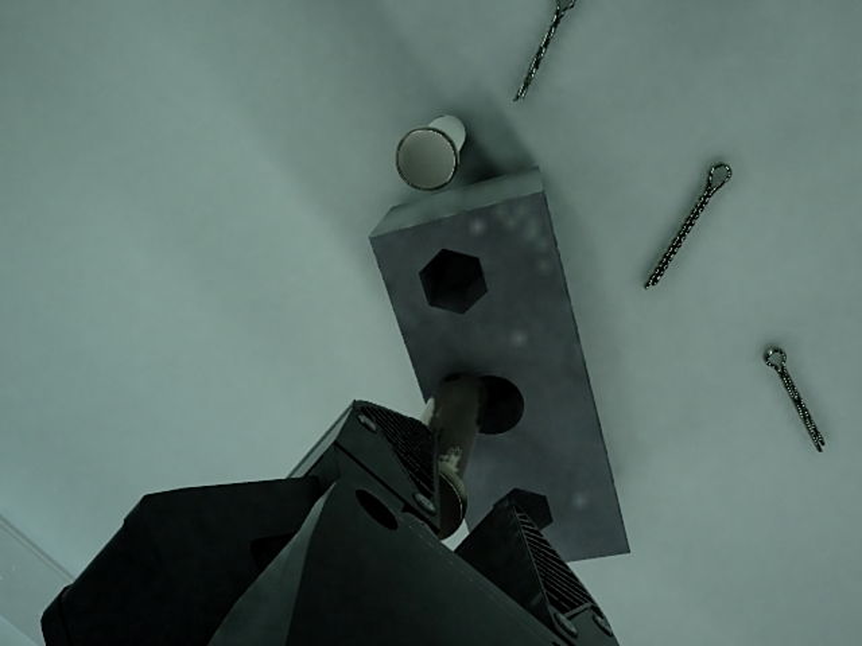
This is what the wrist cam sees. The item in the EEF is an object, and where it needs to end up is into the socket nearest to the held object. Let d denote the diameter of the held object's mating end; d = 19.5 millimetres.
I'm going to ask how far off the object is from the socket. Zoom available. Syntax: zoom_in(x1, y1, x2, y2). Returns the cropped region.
zoom_in(340, 310, 540, 510)
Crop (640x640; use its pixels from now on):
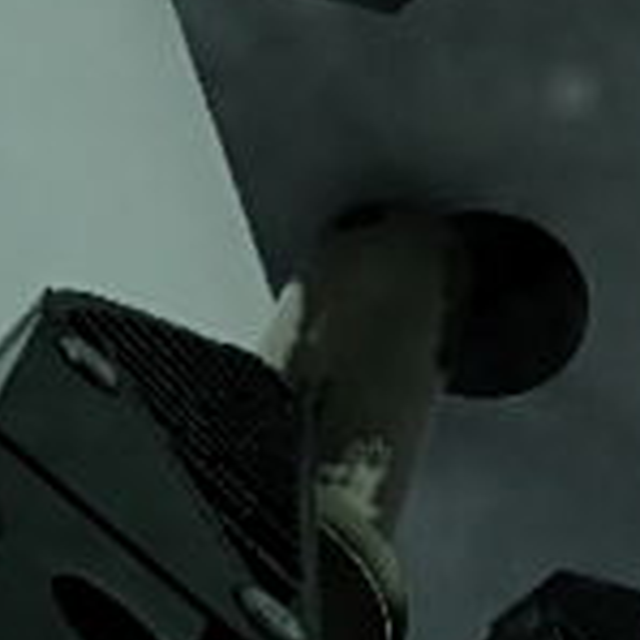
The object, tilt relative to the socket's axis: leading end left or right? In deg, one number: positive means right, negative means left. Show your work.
Leading end at (389, 278)
30 mm back along its center line: (331, 414)
If it were straight, that would be at (366, 425)
The difference has a component of 36.2 px left
At about 10.22 px/mm, that's 36.2 / 10.22 = 3.5 mm
Its rear end leans asin(3.5 / 30) = 7° that way, so its leading end points right
So: 7
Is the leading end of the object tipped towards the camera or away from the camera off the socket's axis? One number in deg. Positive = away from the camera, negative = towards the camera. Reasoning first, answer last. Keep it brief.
Leading end at (389, 278)
30 mm back along its center line: (331, 414)
If it were straight, that would be at (366, 425)
The difference has a component of 5.9 px towards the camera
At about 8.72 px/mm, that's 5.9 / 8.72 = 0.7 mm
Its rear end leans asin(0.7 / 30) = 1° that way, so its leading end points away from the camera
So: 1
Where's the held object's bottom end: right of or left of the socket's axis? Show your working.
Leading end at (389, 278), socket at (481, 306)
Gap along the axis ≈ 1.7 mm
Pushed straight in, it lands at (390, 271)
Its miss has a component of 94.4 px left
Scale that way ≈ 8.98 px/mm
Offset = 94.4 / 8.98 = 10.5 mm
So: left
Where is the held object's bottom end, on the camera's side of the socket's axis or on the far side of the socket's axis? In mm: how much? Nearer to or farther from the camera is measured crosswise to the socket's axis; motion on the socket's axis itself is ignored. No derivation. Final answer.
camera's side, 3.1 mm
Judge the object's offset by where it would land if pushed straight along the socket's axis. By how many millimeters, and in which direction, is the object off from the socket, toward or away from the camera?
3.1 mm toward the camera
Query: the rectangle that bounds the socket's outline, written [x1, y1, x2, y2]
[375, 211, 589, 398]
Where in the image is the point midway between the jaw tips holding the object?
(268, 563)
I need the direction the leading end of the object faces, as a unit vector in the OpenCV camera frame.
[0.23, -0.34, 0.91]
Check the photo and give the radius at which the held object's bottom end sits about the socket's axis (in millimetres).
11.0 mm
